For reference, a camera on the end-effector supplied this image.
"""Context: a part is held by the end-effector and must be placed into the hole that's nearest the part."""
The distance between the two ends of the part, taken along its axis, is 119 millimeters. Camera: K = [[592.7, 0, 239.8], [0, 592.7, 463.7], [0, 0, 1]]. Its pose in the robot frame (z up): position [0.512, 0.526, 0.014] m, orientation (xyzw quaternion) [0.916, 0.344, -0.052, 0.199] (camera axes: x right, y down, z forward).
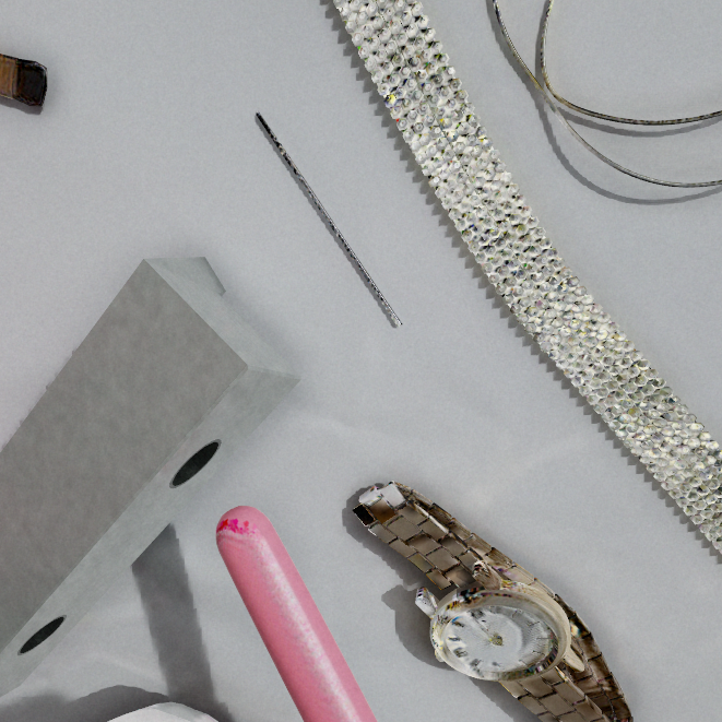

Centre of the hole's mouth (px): [195, 464]
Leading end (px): [230, 509]
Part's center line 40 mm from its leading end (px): [323, 684]
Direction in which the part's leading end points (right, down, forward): [-0.47, -0.85, 0.24]
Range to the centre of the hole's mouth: 13.2 cm
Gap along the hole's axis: 13 mm
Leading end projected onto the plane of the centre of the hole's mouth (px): [191, 465]
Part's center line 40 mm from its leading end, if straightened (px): [362, 655]
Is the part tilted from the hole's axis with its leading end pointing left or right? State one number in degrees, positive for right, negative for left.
+14
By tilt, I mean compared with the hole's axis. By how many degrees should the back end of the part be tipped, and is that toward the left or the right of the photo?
14°, toward the right.
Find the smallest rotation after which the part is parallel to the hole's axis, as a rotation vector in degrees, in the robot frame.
[-3, 7, 11]
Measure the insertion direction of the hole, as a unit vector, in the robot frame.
[-0.96, 0.00, -0.28]
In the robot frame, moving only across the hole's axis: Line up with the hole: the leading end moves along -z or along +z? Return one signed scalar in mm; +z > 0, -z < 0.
-2
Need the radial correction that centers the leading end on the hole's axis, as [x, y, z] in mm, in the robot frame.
[0.5, 0.1, -1.9]
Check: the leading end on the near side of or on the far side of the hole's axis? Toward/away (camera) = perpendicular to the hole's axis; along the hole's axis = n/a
Near side
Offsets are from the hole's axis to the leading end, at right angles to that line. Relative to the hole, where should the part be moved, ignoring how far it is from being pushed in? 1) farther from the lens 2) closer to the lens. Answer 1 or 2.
1
